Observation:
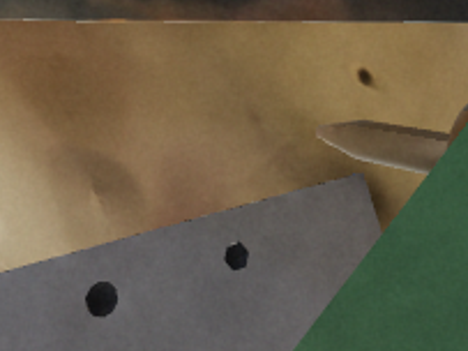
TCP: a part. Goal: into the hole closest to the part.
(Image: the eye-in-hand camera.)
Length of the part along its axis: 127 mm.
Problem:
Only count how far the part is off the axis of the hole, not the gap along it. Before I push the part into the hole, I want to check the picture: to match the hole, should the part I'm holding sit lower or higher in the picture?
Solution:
lower
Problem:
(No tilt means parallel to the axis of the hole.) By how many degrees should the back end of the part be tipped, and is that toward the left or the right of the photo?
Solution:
8°, toward the left.
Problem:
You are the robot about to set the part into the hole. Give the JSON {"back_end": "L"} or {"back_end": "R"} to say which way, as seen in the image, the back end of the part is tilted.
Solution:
{"back_end": "R"}
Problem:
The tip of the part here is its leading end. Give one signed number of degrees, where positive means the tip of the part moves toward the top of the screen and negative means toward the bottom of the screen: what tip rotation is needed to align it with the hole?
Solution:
-24
